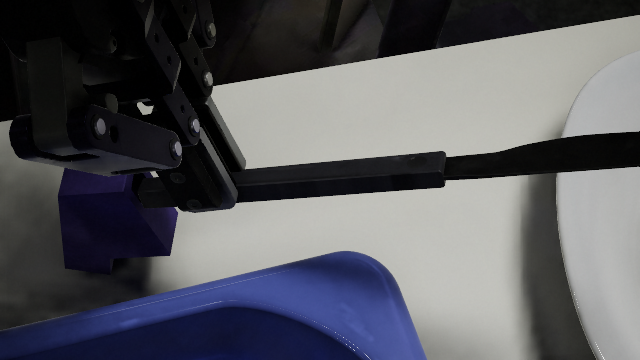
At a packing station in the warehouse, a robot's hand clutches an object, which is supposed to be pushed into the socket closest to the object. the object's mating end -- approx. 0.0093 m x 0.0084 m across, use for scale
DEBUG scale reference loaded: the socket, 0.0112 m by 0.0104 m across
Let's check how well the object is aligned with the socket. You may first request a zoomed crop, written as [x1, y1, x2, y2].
[90, 160, 190, 260]
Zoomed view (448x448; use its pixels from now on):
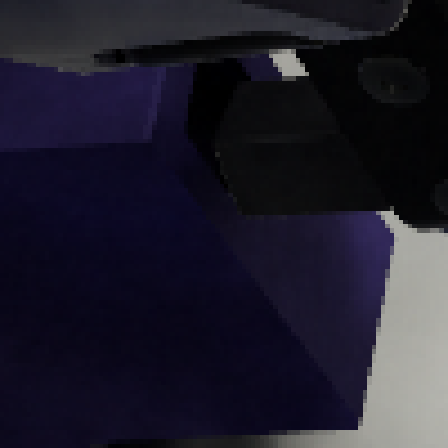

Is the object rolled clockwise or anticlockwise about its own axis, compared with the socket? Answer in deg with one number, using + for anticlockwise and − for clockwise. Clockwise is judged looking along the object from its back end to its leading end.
-20

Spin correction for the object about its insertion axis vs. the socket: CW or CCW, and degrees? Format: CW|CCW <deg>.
CCW 20

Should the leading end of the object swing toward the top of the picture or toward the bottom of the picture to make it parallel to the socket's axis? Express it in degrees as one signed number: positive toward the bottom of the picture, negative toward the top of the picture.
-1

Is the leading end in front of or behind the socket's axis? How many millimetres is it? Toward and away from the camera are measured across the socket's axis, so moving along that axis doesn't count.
in front, 3.5 mm

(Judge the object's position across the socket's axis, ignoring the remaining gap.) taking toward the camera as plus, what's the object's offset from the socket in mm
+3.5 mm

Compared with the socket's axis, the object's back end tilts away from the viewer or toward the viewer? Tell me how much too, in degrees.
0°
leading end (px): (238, 149)
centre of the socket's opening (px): (218, 105)
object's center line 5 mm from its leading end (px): (294, 144)
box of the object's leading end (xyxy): [206, 76, 268, 221]
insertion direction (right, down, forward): [-0.96, 0.06, 0.27]

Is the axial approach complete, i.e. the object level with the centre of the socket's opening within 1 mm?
no
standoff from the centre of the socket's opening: 3.0 mm
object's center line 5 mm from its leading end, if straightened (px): (294, 145)
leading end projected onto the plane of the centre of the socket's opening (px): (204, 151)
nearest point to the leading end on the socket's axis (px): (252, 103)
